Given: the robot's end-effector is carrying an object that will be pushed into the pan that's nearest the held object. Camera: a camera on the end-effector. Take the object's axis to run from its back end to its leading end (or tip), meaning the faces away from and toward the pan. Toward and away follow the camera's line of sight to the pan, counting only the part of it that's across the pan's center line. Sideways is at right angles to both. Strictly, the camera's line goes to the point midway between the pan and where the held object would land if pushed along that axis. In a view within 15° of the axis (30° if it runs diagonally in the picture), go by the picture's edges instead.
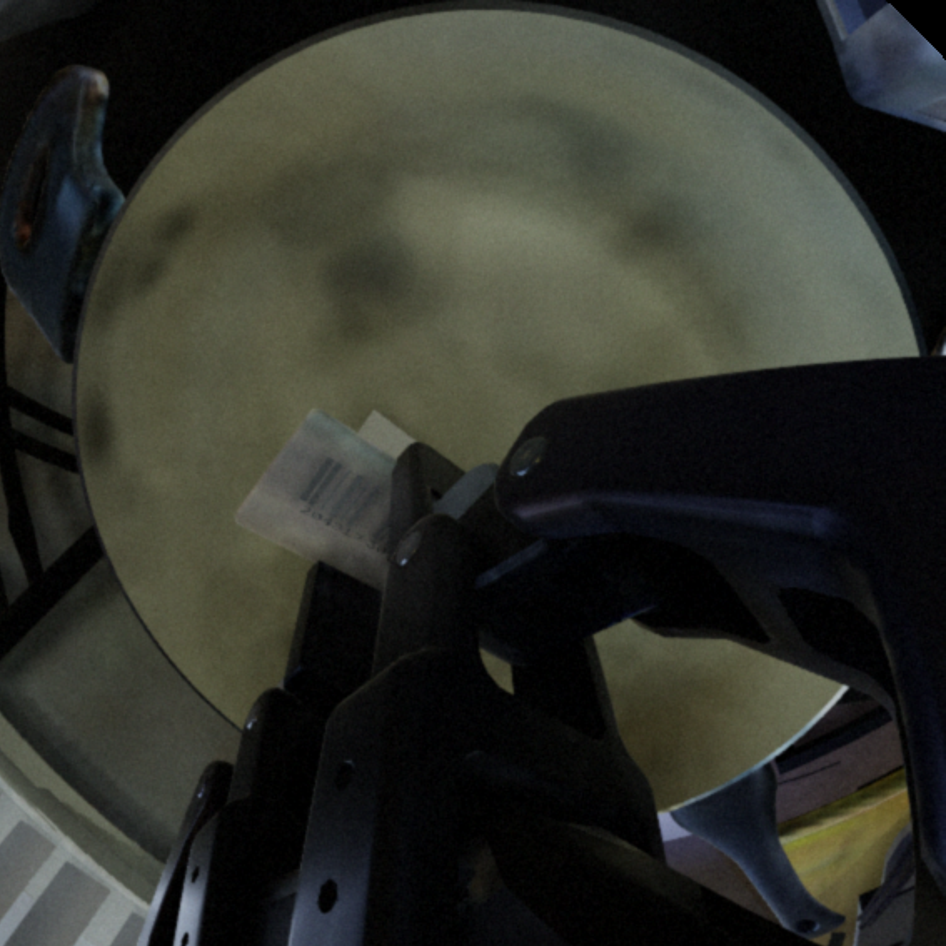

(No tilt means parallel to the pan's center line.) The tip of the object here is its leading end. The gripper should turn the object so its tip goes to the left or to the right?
So the tip goes to the right.

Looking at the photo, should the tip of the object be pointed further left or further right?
It should be pointed further right.

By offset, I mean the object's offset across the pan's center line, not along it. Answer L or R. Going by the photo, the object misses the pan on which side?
L

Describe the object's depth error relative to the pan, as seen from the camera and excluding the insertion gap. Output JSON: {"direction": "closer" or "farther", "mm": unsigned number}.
{"direction": "closer", "mm": 10.1}
